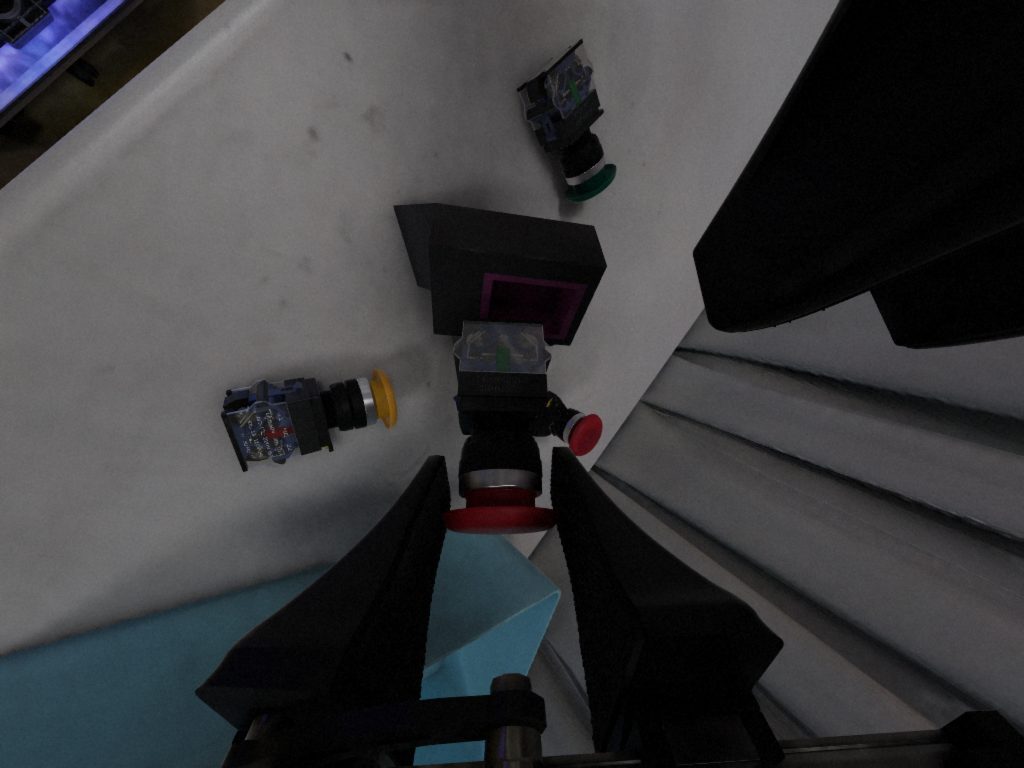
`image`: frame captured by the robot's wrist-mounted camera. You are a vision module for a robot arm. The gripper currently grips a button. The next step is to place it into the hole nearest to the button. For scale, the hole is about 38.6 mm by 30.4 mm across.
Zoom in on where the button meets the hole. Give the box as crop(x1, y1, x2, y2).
crop(370, 250, 730, 610)
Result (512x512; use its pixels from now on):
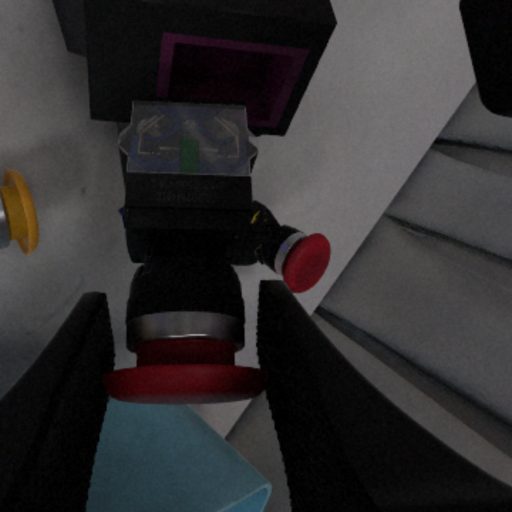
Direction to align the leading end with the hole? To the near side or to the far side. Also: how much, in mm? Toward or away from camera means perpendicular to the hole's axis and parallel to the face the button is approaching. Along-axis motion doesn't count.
3 mm to the far side
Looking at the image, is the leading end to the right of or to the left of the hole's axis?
Left
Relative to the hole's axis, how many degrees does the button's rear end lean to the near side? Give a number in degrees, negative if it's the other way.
-6
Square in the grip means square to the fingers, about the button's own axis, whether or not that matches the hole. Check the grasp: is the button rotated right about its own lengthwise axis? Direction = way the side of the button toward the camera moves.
Yes
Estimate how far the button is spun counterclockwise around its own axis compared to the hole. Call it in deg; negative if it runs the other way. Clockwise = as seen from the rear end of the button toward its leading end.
5
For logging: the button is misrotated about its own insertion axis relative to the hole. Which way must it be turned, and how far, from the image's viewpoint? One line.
clockwise 5 degrees
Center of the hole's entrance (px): [226, 85]
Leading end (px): [187, 128]
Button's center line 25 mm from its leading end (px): [186, 200]
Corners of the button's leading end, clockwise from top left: [130, 95], [247, 100], [233, 155], [136, 152]
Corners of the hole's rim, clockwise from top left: [174, 42], [295, 55], [268, 121], [165, 111]
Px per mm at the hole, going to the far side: 2.2
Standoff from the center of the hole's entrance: 21 mm
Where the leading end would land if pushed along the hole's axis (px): [186, 81]
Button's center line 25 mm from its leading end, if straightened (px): [188, 195]
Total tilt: 7 deg
